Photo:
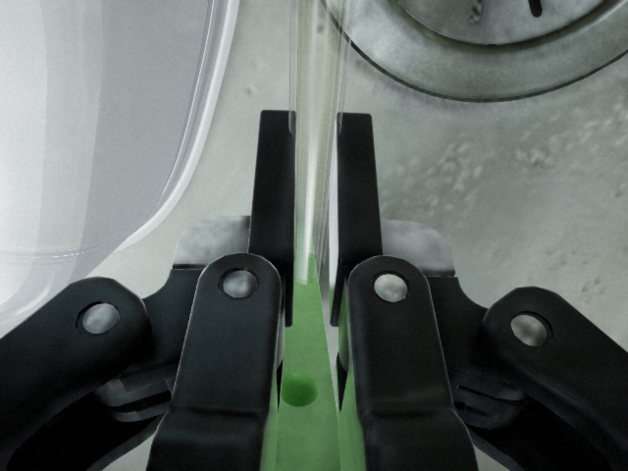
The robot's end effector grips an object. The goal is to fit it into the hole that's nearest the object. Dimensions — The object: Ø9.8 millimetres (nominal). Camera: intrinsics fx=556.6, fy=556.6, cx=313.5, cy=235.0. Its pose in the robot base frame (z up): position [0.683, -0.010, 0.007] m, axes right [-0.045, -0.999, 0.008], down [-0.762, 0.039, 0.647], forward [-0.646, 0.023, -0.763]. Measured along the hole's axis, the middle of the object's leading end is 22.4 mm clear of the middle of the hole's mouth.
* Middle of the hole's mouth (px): (298,389)
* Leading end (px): (306,268)
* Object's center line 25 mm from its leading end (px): (309,212)
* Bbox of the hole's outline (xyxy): [278, 372, 318, 406]
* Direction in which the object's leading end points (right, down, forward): [-0.04, 0.56, 0.83]
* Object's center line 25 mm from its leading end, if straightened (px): (309,191)

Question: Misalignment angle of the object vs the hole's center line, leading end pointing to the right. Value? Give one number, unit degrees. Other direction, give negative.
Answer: -0.6

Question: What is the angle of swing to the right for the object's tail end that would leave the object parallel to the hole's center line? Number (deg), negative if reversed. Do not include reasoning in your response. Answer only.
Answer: -0.6

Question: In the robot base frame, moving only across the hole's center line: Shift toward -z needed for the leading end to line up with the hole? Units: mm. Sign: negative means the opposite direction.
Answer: -21.9

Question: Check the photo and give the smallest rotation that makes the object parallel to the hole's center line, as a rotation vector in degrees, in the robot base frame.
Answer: [1, 15, 0]

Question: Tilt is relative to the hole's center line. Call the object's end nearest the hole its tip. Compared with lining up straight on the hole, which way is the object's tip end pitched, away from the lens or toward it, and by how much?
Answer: Away from the lens, 15.5°

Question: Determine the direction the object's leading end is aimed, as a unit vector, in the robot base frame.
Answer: [-0.96, 0.08, -0.27]

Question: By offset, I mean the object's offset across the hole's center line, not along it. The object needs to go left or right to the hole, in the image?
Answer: Left

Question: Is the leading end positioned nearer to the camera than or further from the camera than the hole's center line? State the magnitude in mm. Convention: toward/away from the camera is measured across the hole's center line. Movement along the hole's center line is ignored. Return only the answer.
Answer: Further, 22.0 mm

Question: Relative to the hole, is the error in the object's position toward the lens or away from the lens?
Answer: Away from the lens
